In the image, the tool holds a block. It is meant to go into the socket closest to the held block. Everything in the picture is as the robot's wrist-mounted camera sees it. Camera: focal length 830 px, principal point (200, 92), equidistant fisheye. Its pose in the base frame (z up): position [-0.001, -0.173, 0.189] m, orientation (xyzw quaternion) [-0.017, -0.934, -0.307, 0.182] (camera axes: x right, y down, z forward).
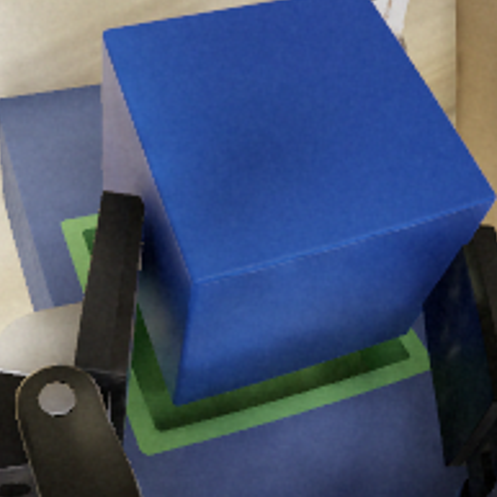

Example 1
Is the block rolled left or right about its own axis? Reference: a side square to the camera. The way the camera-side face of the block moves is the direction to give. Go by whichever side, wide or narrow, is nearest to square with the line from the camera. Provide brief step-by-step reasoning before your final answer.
Across its leading end, its midline runs from (134, 295) to (359, 235)
Square to the camera, that would run from (135, 232) to (368, 296)
So it's rolled about 34° right
Final answer: Right
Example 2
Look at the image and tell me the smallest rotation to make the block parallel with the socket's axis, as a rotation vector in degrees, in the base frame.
[12, 0, -4]
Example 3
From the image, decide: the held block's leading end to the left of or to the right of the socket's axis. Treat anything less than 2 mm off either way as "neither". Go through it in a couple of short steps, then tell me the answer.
Leading end at (251, 265), socket at (239, 294)
Gap along the axis ≈ 9.9 mm
Pushed straight in, it lands at (246, 295)
Its miss has a component of 6.9 px right
Scale that way ≈ 4.59 px/mm
Offset = 6.9 / 4.59 = 1.5 mm
Final answer: neither
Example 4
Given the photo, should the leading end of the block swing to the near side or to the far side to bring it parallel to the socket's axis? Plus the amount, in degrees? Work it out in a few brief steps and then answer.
Leading end at (251, 265)
50 mm back along its center line: (293, 112)
If it were straight, that would be at (286, 67)
The difference has a component of 37.6 px to the near side
At about 3.4 px/mm, that's 37.6 / 3.4 = 11.1 mm
Its tail end leans asin(11.1 / 50) = 13° that way, so its leading end points to the far side
Final answer: Near side, 13°
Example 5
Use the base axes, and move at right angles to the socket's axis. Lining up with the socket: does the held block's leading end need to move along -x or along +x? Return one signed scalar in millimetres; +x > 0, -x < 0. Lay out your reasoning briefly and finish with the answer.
Move right ≈ -1.5 mm, along [-0.86, 0.00, 0.50]
Move to the far side ≈ 0.1 mm, along [-0.50, 0.00, -0.86]
x: -1.5 × -0.86 + 0.1 × -0.5 = 1.2 mm
Final answer: 1.2
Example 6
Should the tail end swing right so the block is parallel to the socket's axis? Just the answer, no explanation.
No
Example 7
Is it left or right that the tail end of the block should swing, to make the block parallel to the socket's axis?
Left
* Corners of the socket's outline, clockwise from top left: (81, 230), (300, 187), (412, 357), (157, 433)
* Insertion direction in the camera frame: [-0.08, 0.81, 0.58]
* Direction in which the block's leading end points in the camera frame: [-0.09, 0.66, 0.75]
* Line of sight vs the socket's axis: 41°
